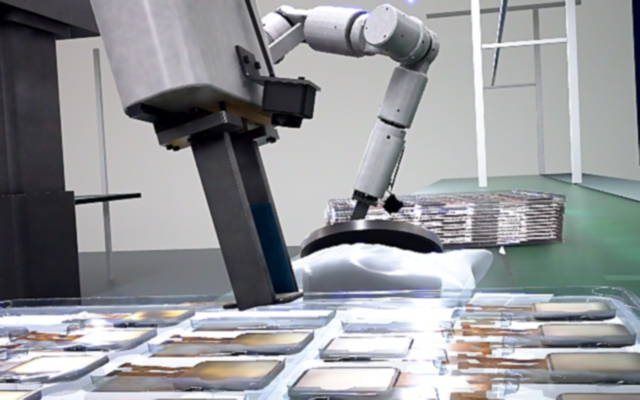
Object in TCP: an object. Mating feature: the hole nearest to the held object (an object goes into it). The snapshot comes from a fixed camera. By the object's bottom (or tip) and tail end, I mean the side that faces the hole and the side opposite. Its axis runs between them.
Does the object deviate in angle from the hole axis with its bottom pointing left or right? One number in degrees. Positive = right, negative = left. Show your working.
Bottom at [264, 302]
10 mm back along its center line: [262, 284]
If it were straight, that would be at [263, 284]
The difference has a component of 1.2 px left
At about 1.84 px/mm, that's 1.2 / 1.84 = 0.7 mm
Its tail end leans asin(0.7 / 10) = 4° that way, so its bottom points right
Answer: 4

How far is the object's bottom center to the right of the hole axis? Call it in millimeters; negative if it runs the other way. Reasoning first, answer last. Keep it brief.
Bottom at [264, 302], hole at [263, 313]
Gap along the axis ≈ 5.0 mm
Pushed straight in, it lands at [264, 311]
Its miss has a component of 1.3 px right
Scale that way ≈ 1.85 px/mm
Offset = 1.3 / 1.85 = 0.7 mm
Answer: 0.7

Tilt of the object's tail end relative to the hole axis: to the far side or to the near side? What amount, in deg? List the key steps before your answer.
If it were straight, the object would be seen about 80° from end-on
It's seen about 85° from end-on
Its tail end leans 85 - 80 = 5° to the far side, so its bottom points to the near side
Answer: Far side, 5 degrees
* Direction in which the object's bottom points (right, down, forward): [0.12, 0.99, -0.03]
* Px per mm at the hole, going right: 1.9
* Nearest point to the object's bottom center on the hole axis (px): [263, 304]
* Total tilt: 6 degrees
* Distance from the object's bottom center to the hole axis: 3.7 mm
